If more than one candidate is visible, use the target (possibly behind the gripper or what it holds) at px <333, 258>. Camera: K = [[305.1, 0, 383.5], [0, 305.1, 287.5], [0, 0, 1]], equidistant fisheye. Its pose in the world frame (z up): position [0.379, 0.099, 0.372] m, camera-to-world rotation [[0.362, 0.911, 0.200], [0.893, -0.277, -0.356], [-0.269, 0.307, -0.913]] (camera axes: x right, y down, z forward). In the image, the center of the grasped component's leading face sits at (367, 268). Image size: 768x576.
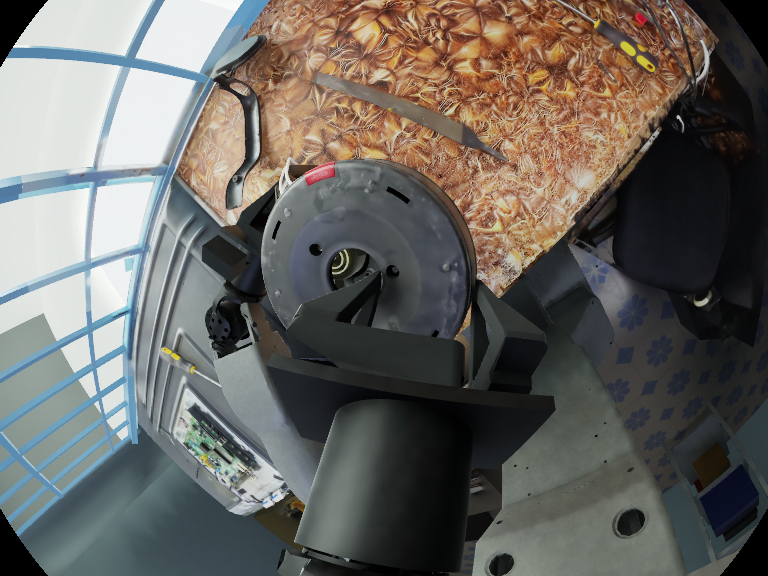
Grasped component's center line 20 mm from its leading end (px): (355, 276)
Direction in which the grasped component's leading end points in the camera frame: [0.33, -0.34, 0.88]
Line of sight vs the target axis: 28°
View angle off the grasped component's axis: 28°
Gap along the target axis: 10 mm
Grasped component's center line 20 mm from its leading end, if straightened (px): (357, 275)
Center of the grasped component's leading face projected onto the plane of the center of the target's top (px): (371, 264)

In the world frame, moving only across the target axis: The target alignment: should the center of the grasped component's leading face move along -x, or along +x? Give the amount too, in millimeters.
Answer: 14 mm -x

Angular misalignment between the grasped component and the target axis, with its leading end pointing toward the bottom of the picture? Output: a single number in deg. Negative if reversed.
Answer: -2

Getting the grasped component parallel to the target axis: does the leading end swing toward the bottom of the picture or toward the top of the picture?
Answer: Down

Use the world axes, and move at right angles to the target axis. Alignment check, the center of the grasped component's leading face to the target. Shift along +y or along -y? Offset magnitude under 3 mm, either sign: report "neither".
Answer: -y

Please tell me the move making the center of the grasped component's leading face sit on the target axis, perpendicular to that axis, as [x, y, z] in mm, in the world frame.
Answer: [-14.5, -27.3, 0.0]

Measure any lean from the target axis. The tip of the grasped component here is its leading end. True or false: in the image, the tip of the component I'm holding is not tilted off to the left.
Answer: True

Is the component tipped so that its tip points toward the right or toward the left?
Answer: Its tip points toward the right.

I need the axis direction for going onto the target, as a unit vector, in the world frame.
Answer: [0.00, 0.00, -1.00]

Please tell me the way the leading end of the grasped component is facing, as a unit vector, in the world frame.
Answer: [-0.01, 0.07, -1.00]

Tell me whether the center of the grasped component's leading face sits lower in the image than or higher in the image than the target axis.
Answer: Lower

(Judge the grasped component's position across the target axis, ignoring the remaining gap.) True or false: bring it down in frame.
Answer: False
